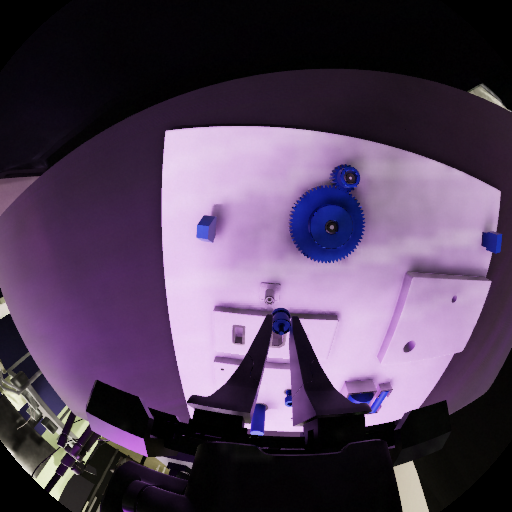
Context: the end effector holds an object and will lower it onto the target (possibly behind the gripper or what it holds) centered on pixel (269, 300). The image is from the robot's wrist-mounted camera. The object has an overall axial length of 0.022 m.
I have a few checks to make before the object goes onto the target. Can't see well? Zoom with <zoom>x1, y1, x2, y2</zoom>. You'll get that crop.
<zoom>220, 270, 320, 370</zoom>
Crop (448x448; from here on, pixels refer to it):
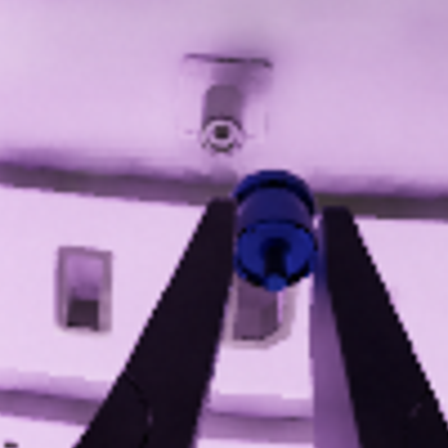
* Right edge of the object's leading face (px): (315, 204)
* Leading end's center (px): (271, 204)

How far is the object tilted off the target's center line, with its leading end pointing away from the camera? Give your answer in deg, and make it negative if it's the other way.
0
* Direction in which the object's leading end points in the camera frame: [0.07, -0.28, 0.96]
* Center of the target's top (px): (221, 137)
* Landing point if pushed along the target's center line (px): (269, 149)
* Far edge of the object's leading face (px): (270, 241)
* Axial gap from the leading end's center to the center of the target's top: 19.3 mm

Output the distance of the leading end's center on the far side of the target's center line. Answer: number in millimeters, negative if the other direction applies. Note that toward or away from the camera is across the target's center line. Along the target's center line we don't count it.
2.5

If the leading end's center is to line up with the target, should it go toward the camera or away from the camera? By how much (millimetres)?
2.5 mm toward

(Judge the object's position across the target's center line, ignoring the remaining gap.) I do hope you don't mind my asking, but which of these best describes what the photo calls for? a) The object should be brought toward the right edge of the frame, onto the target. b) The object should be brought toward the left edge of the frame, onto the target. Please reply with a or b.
b

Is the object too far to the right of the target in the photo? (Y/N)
Y
